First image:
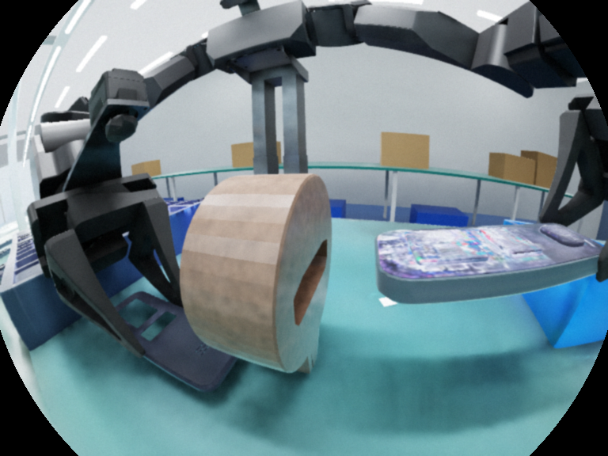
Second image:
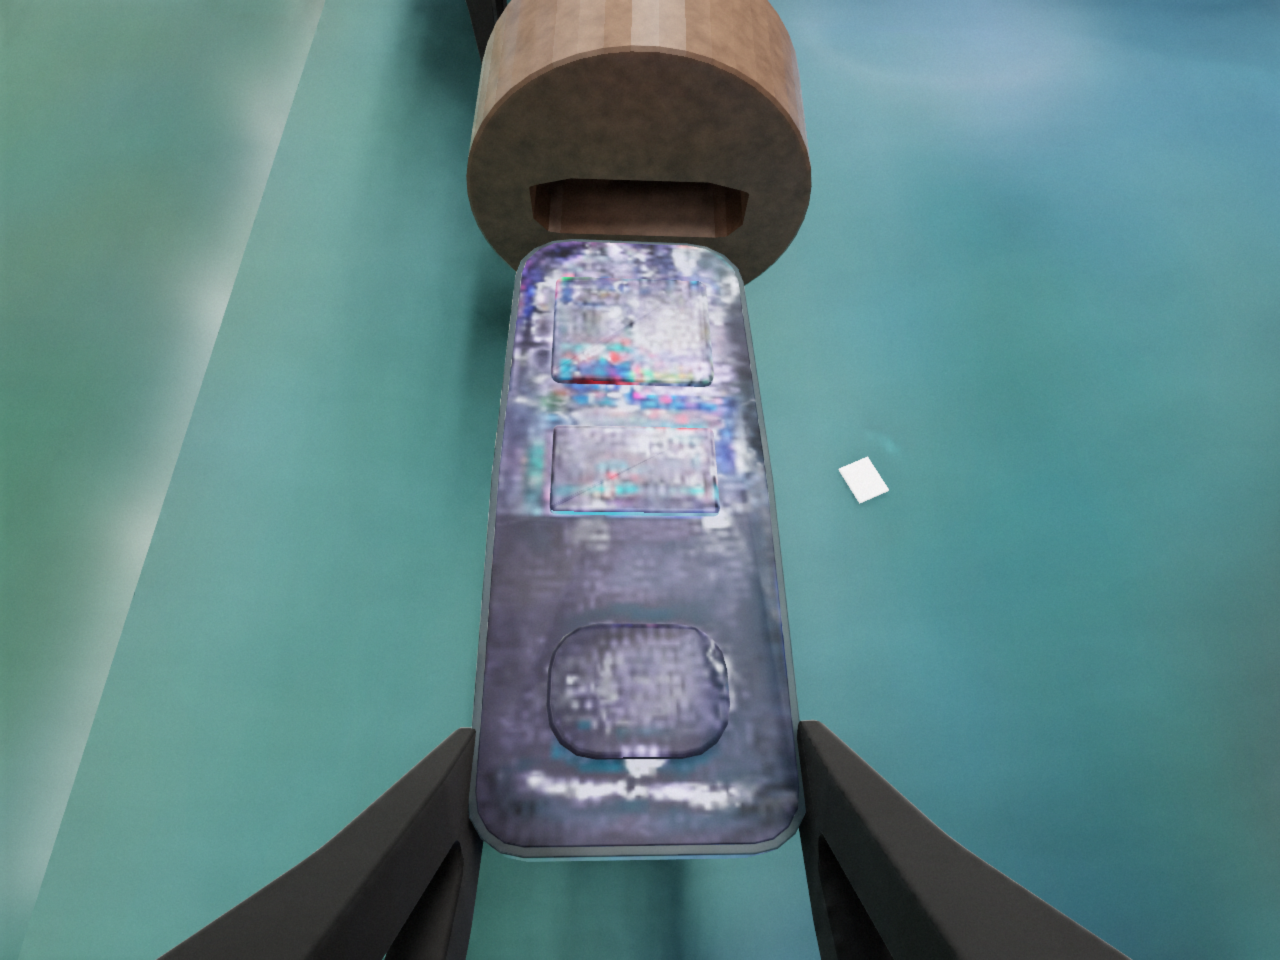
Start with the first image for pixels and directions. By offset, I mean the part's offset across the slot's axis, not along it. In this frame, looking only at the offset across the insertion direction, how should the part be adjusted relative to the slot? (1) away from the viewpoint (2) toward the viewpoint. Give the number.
1

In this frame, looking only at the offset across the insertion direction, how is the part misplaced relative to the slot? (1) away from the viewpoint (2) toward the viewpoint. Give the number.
2

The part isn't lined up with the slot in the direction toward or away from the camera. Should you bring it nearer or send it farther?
Farther

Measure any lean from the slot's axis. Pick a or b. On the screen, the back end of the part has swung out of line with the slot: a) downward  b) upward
b

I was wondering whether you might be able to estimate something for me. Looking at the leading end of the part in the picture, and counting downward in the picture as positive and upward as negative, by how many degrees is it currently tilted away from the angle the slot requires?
+5.9°

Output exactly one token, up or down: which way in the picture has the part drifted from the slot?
up

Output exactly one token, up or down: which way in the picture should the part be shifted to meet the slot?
down

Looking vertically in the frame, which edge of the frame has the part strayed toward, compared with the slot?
The top edge

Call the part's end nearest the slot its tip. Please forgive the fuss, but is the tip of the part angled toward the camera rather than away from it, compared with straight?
No

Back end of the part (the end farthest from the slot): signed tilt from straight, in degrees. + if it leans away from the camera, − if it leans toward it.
-1.8°

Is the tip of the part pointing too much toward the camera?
No
